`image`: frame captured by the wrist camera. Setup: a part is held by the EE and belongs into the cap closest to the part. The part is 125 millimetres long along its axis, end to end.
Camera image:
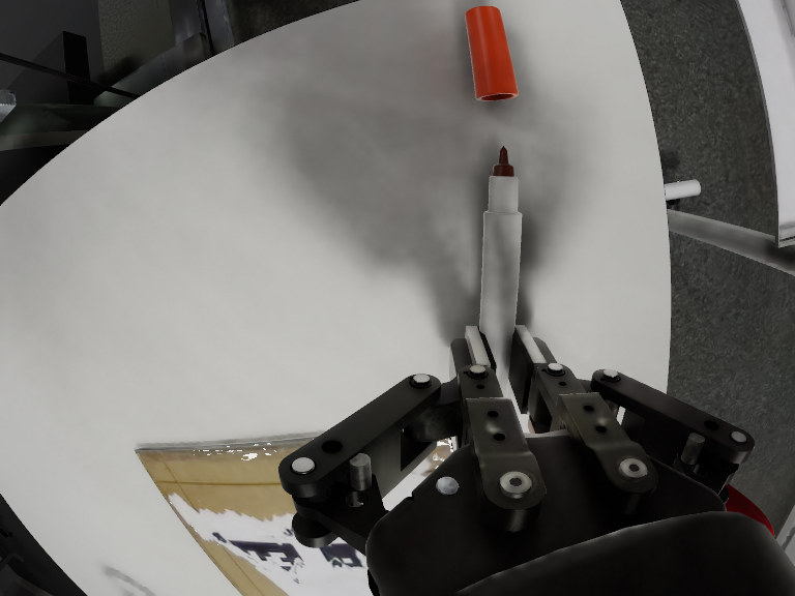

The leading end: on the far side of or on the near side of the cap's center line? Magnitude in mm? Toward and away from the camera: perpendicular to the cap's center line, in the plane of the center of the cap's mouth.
Unclear from this view: somewhere between 2.0 mm to the near side and 9.0 mm to the far side. I'd look again from closer, or from another side.
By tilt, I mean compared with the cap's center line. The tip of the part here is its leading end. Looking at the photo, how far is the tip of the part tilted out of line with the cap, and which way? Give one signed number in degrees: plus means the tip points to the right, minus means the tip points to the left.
7°
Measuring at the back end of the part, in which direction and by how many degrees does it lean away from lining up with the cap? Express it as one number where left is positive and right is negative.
+7°
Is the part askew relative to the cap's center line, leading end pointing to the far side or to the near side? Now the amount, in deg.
far side, 2°
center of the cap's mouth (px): (497, 97)
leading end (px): (503, 145)
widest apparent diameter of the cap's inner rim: 31 px
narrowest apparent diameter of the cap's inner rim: 5 px
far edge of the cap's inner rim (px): (497, 99)
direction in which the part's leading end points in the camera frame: [-0.02, -0.95, -0.30]
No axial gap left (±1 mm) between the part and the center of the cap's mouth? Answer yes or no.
no
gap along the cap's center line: 18.9 mm
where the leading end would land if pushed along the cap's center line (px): (496, 98)
